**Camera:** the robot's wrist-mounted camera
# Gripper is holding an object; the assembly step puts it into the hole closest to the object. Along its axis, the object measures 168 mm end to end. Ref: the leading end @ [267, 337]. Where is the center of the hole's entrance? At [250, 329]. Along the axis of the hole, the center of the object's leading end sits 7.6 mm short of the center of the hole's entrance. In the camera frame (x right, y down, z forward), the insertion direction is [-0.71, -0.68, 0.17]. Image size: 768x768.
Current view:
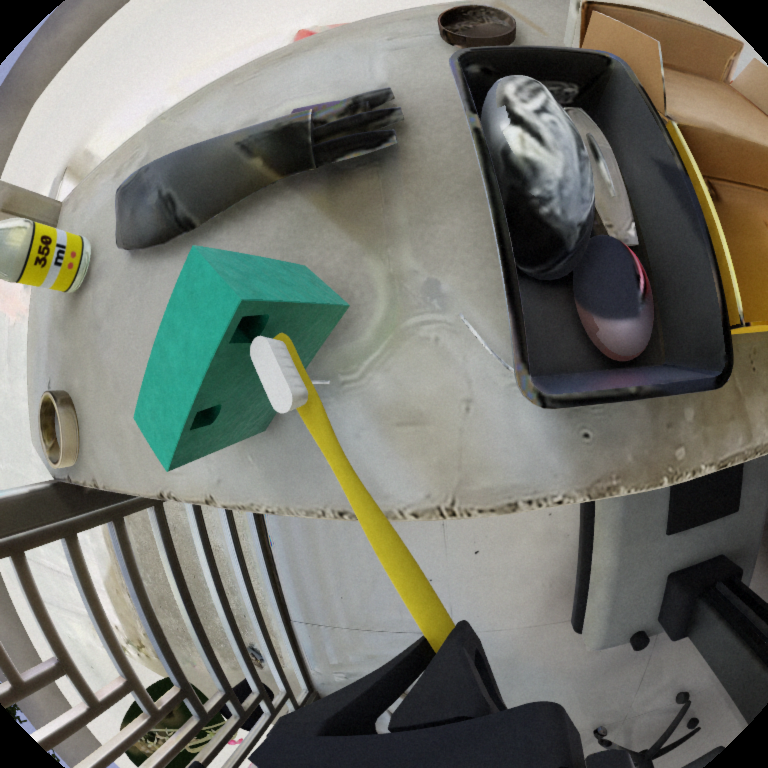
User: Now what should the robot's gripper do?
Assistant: Swing the object's tail end 16.4° right and 2.4° toward the camera, pivoting on its leading end. Move the object 2.6 mm left. Then guide it straight in.
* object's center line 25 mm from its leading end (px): [294, 395]
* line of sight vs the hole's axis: 58.1°
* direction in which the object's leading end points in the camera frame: [-0.48, -0.86, 0.17]
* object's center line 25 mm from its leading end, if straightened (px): [309, 383]
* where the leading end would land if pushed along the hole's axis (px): [255, 324]
